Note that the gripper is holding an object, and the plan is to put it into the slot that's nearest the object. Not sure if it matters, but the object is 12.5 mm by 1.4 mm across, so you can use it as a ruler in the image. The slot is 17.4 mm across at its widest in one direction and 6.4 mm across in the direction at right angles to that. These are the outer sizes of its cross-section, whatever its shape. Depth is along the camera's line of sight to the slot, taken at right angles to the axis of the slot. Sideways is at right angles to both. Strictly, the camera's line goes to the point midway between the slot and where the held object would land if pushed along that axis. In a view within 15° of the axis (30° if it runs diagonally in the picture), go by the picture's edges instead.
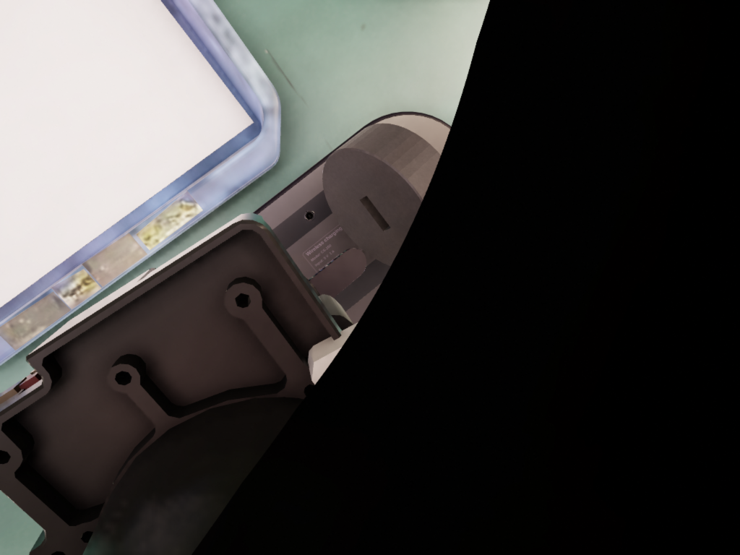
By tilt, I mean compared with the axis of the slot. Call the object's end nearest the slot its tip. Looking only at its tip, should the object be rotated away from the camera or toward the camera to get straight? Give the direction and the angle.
Away from the camera, 5°
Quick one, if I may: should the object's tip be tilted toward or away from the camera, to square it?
Away
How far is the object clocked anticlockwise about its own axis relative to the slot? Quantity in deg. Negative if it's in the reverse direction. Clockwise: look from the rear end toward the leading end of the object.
-8
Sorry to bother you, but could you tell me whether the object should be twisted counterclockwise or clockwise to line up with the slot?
Counterclockwise
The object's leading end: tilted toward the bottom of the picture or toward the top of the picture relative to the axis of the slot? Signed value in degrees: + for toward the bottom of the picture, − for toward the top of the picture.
4
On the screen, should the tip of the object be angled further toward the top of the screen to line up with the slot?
Yes
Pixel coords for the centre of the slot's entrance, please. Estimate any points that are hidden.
[375, 213]
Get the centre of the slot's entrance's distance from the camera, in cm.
21.2 cm
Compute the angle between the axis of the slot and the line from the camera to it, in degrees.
57 deg
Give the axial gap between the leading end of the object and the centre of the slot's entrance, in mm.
16.3 mm
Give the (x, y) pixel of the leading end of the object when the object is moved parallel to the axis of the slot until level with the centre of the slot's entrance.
[386, 232]
